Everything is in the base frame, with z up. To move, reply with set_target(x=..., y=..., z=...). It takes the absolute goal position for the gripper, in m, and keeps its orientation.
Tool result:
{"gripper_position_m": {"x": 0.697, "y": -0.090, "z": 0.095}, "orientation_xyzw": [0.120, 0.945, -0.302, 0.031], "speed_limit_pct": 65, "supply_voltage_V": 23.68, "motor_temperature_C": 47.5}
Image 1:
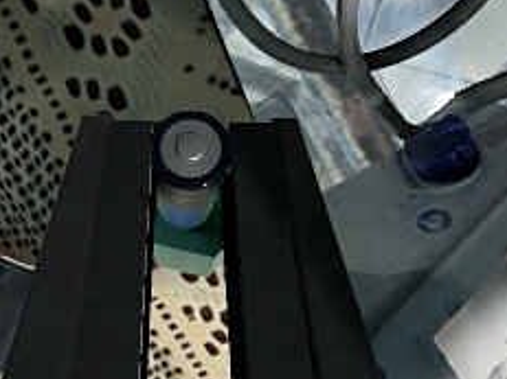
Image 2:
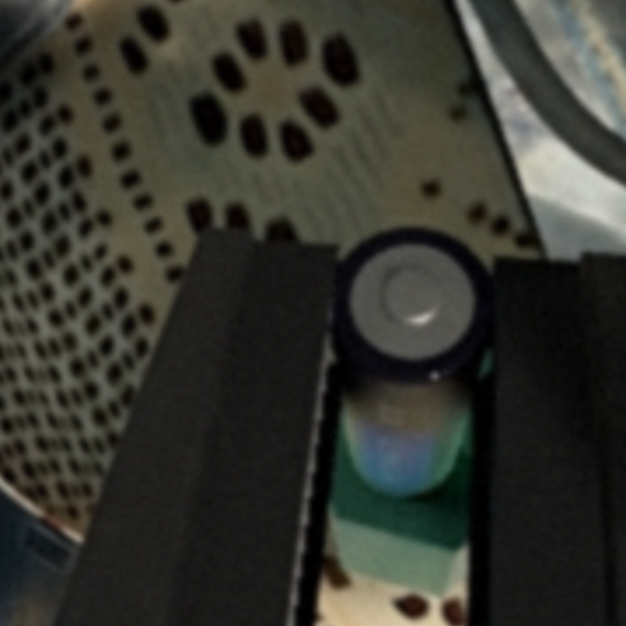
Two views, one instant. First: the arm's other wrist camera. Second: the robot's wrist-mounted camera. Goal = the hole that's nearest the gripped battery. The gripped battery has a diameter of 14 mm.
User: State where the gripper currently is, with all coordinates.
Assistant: {"x": 0.697, "y": -0.090, "z": 0.095}
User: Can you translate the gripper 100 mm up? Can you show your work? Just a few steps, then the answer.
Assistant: Now at {"x": 0.697, "y": -0.090, "z": 0.095}
Move by {"x": 0.000, "y": 0.000, "z": 0.100}
x: 0.697 + 0.000 = 0.697
y: -0.090 + 0.000 = -0.090
z: 0.095 + 0.100 = 0.195
Final answer: set_target(x=0.697, y=-0.090, z=0.195)
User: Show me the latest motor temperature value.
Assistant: 47.5 C
